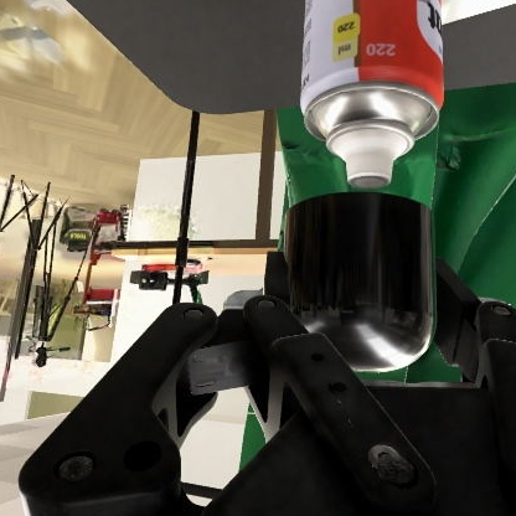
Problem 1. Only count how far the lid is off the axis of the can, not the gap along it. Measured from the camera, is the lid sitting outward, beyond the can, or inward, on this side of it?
Outward

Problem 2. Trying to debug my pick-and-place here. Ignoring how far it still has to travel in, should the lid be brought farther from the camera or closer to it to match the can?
Closer

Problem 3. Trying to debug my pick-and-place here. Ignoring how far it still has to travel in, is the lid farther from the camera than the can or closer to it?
Farther

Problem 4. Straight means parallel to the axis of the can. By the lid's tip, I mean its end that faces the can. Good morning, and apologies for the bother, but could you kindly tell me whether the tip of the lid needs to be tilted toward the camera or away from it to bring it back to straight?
Toward

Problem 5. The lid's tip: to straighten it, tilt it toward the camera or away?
Toward, by 5°.

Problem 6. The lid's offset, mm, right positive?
-3.9 mm

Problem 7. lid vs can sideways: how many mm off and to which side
3.9 mm, left
